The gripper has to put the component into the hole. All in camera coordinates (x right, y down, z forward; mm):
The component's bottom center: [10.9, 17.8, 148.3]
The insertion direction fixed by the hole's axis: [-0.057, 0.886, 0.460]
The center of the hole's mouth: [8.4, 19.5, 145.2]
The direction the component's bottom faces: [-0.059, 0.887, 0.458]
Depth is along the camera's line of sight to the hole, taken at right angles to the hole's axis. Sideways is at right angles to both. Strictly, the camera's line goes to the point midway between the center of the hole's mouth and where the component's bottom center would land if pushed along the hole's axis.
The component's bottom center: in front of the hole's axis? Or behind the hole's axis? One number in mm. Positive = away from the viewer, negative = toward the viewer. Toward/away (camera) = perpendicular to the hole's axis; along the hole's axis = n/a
3.7
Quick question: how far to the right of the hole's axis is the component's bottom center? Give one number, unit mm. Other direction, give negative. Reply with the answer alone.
2.0
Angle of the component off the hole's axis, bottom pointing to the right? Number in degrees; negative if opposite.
0
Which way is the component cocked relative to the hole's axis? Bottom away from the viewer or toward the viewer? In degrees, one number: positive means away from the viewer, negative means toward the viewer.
0
